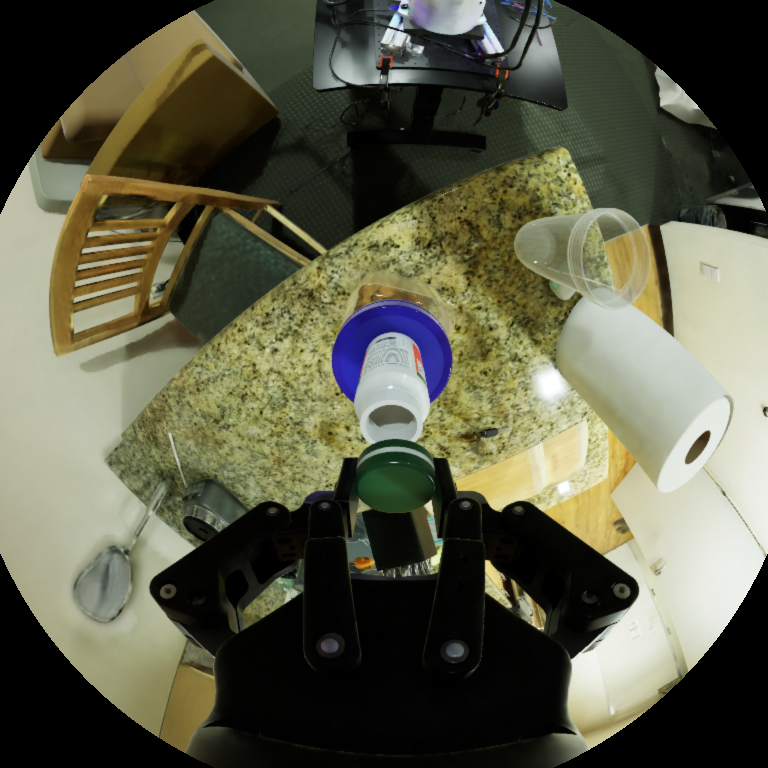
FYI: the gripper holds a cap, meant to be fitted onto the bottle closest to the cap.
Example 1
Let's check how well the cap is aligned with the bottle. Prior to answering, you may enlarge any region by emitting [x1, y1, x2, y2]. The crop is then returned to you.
[350, 360, 530, 540]
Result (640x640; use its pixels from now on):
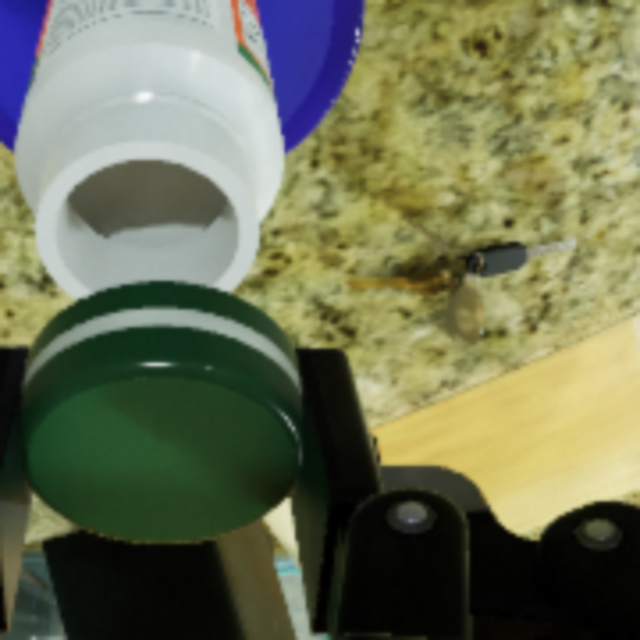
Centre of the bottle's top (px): (147, 236)
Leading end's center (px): (162, 383)
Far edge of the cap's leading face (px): (160, 468)
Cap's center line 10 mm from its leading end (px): (161, 437)
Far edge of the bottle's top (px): (146, 321)
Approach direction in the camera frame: [0.04, -0.48, 0.88]
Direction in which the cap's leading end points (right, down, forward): [0.05, -0.50, 0.87]
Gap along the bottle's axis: 35.6 mm
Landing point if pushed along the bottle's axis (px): (163, 232)
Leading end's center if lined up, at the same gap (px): (143, 387)
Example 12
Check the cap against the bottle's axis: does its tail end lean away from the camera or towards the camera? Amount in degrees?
2 deg away
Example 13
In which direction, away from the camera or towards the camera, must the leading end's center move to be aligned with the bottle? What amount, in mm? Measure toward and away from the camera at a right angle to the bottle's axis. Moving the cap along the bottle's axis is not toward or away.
0.9 mm away
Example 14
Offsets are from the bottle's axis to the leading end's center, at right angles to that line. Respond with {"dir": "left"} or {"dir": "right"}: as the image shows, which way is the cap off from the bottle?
{"dir": "right"}
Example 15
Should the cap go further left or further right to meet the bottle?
left
